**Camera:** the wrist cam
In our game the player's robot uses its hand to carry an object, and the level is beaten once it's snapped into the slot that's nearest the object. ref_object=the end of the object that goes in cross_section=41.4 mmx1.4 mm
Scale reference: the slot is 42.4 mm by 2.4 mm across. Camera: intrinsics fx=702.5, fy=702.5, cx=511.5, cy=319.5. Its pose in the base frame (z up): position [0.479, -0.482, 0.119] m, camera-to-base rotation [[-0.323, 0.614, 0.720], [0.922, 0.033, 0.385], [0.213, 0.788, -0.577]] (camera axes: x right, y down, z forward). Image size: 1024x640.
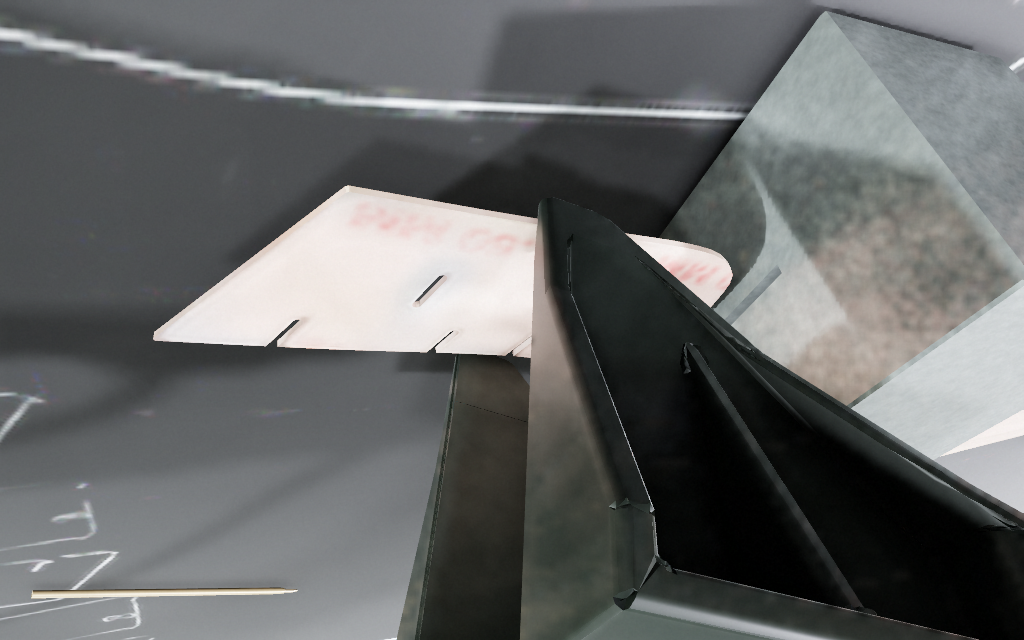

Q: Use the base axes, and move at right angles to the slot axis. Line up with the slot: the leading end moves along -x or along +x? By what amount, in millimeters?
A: +x, 5.6 mm
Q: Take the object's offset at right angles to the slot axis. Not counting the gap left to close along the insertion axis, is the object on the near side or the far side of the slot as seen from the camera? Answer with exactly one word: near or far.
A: near
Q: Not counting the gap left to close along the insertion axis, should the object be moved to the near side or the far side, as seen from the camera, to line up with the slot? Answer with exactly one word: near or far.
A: far
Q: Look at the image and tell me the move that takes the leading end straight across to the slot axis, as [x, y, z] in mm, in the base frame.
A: [5.6, 0.0, -0.5]
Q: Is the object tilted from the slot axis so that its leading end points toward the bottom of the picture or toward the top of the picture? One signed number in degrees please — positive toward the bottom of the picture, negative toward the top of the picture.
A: 0
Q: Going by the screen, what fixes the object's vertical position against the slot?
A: Bring it lower
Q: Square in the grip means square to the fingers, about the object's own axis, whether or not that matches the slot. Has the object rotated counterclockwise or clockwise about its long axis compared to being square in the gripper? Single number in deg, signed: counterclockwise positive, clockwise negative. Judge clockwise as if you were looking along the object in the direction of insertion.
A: -4
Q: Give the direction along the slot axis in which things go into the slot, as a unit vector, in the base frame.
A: [0.00, 1.00, 0.00]
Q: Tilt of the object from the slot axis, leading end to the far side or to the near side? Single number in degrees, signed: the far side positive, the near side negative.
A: 0
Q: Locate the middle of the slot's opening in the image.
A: (723, 327)
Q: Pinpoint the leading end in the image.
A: (702, 312)
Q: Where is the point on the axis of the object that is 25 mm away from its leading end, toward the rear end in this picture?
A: (604, 307)
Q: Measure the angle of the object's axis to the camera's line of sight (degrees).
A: 52°
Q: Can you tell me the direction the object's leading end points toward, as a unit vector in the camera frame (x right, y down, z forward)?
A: [0.92, 0.04, 0.39]
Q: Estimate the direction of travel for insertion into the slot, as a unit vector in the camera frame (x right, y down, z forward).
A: [0.92, 0.03, 0.39]
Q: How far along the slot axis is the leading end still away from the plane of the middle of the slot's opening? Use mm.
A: 9.5 mm
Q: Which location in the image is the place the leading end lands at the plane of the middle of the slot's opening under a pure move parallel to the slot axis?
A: (737, 313)
